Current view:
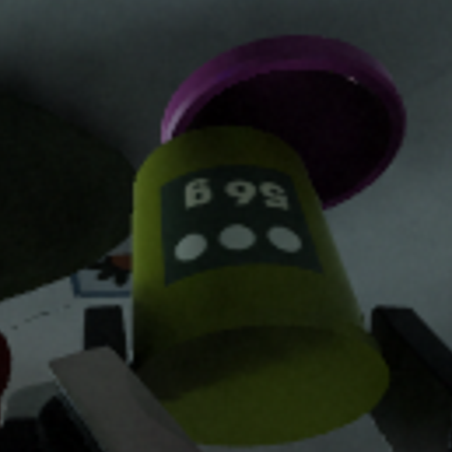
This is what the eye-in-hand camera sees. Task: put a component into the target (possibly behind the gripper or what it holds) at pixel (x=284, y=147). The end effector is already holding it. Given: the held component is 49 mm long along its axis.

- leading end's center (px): (218, 182)
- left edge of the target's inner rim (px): (183, 164)
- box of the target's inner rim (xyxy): [182, 70, 387, 211]
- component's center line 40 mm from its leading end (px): (239, 346)
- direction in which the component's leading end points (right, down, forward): [0.00, -0.75, 0.66]
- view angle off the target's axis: 48°
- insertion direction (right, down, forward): [-0.01, -0.74, 0.67]
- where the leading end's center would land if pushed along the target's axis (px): (218, 180)
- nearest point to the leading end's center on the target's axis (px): (284, 149)
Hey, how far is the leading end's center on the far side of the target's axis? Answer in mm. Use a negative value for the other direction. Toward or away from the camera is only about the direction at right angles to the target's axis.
7.0
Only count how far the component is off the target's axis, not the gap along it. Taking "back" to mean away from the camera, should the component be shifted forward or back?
forward
